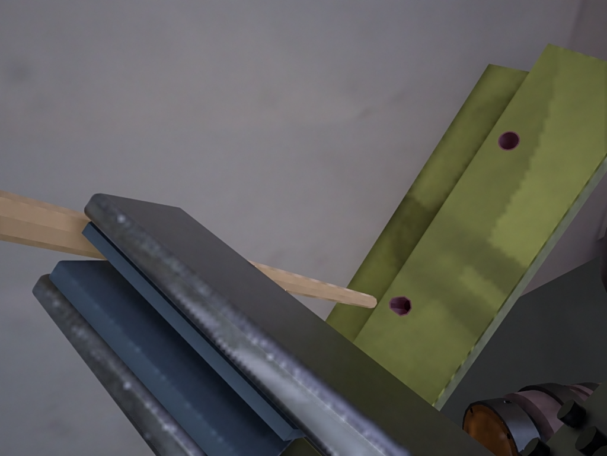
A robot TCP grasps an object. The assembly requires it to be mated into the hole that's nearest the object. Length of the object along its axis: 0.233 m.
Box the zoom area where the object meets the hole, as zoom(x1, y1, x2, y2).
zoom(320, 250, 420, 350)
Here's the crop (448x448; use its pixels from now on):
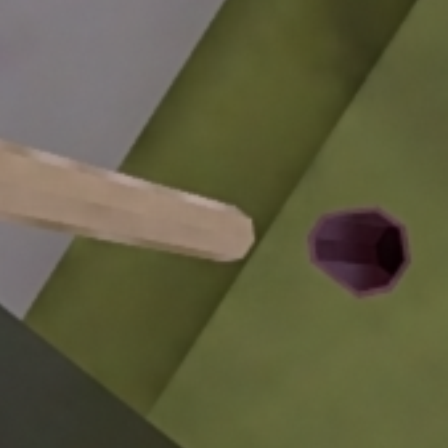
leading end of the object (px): (225, 230)
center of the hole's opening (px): (360, 246)
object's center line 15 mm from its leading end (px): (145, 211)
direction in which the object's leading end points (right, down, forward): [0.53, 0.23, 0.82]
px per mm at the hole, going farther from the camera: 10.8
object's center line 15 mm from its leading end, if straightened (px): (153, 222)
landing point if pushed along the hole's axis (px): (307, 239)
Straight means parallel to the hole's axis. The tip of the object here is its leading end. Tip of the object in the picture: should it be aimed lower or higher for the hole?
higher
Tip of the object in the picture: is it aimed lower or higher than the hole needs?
lower
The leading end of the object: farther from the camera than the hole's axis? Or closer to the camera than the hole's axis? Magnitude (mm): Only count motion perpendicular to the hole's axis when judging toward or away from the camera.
5.0 mm farther
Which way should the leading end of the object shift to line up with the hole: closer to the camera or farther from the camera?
closer
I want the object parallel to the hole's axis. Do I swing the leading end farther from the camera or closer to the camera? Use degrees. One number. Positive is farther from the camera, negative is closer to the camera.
3
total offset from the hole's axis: 5.0 mm
